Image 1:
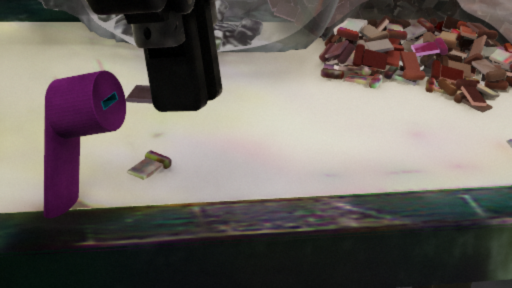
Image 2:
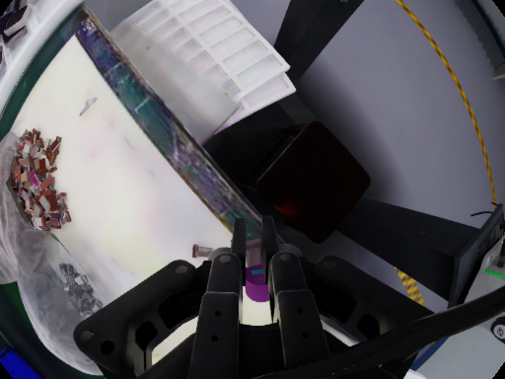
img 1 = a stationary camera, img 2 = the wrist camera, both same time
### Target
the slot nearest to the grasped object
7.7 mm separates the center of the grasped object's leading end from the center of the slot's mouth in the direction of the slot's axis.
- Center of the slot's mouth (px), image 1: [109, 100]
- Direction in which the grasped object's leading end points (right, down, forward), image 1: [-0.92, -0.07, 0.38]
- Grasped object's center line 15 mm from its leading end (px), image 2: [252, 247]
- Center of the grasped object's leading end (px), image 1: [131, 93]
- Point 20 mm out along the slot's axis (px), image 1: [151, 93]
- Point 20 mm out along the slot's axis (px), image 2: [260, 252]
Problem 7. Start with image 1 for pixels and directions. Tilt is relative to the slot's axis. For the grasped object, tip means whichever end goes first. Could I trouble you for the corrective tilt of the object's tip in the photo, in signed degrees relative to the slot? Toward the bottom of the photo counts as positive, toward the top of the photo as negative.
+11.4°
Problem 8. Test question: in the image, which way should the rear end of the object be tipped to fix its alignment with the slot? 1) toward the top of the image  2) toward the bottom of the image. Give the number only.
1
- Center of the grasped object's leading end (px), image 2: [253, 265]
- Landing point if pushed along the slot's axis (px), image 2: [253, 272]
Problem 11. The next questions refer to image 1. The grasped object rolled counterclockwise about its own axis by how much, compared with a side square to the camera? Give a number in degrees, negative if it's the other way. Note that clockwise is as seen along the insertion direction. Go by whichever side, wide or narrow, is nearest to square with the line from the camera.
35.5
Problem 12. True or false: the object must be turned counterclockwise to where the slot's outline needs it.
False
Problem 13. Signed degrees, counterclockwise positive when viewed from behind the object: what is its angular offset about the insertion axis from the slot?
+13.7
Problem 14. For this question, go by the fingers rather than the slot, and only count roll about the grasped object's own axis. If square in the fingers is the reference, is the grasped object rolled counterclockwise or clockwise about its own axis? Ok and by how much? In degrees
Counterclockwise, 18.7 deg
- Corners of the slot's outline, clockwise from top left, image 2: [252, 270], [268, 268], [268, 272], [253, 274]
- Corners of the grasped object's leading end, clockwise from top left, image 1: [135, 84], [136, 88], [126, 102], [125, 98]
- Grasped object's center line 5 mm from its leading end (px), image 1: [141, 93]
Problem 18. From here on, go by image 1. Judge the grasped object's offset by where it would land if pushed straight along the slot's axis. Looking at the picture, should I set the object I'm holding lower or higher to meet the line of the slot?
lower
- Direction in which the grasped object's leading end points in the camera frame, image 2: [0.03, 0.95, 0.30]
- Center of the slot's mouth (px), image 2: [260, 271]
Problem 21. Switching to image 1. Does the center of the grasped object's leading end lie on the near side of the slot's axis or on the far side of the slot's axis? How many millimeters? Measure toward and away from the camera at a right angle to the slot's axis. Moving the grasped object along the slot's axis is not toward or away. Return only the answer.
Far side, 4.7 mm
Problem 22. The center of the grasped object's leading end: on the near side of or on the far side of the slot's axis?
Far side
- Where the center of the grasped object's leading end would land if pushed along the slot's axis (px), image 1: [115, 96]
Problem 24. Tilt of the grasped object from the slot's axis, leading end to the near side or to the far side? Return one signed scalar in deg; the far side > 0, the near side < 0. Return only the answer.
-1.0
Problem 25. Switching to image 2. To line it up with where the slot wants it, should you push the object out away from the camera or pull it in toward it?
Push out
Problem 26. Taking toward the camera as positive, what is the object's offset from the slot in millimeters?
0.6 mm
